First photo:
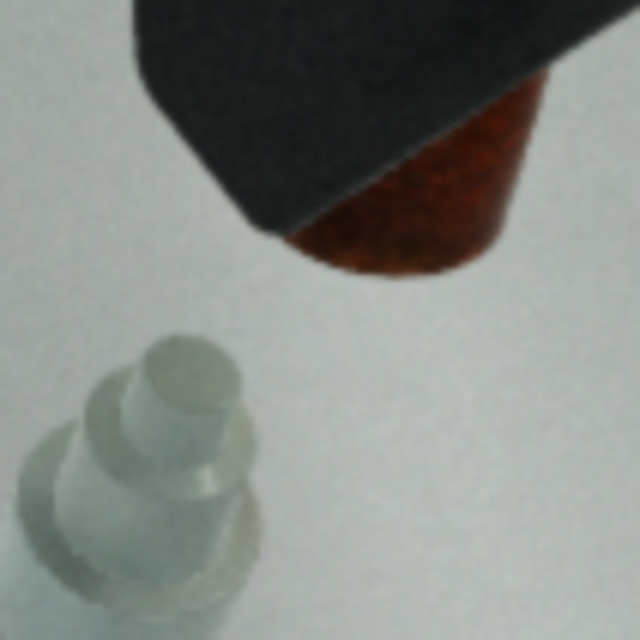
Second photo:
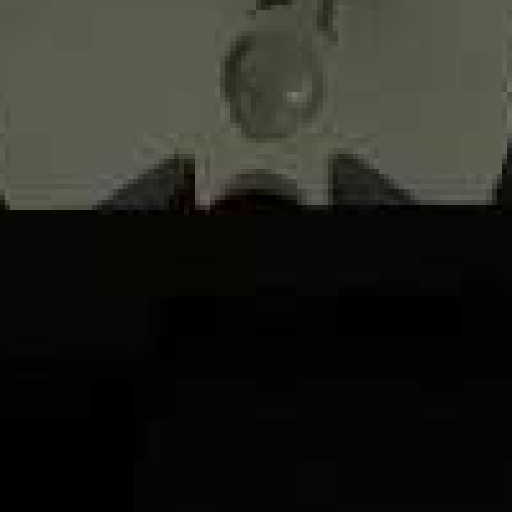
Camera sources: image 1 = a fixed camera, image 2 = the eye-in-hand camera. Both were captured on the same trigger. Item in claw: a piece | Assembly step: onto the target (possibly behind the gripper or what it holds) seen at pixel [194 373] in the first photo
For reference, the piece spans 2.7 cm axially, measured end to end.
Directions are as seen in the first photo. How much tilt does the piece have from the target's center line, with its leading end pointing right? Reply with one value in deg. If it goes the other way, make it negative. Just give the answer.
+11.7
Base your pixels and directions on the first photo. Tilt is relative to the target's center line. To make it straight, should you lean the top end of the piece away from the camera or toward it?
toward
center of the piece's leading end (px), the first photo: [381, 203]
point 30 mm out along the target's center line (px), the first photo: [327, 31]
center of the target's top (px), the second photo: [259, 122]
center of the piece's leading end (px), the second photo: [262, 228]
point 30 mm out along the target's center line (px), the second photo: [228, 226]
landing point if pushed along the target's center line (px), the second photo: [277, 163]
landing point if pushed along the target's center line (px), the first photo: [295, 400]
